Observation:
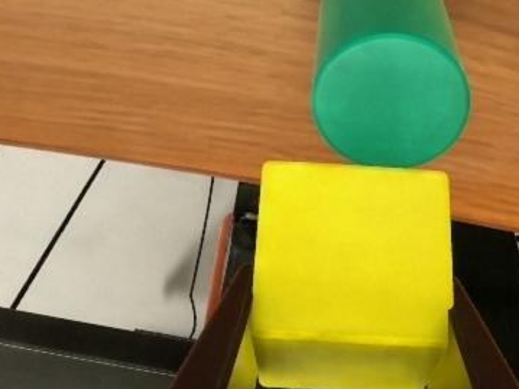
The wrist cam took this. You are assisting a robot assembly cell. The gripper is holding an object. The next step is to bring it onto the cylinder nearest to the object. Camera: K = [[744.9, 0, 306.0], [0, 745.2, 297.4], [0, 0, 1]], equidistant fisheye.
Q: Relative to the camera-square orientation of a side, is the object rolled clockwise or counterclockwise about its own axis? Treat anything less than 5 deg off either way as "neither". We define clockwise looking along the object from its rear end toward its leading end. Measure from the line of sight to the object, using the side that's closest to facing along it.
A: neither
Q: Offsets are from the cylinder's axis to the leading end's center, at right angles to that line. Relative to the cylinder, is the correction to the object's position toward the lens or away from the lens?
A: Toward the lens
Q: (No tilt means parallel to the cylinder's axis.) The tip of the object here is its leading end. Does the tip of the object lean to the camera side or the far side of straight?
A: It leans to the camera side, by 25°.
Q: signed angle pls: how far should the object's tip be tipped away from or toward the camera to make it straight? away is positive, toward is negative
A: +25°
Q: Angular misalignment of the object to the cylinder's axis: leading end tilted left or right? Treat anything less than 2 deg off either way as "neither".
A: Right
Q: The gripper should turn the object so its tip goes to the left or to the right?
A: So the tip goes to the left.
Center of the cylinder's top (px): (391, 106)
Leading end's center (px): (350, 207)
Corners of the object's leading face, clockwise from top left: (262, 156), (449, 168), (419, 249), (268, 240)
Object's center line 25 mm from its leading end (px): (344, 348)
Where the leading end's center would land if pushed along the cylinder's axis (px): (350, 150)
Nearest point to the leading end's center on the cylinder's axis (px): (395, 160)
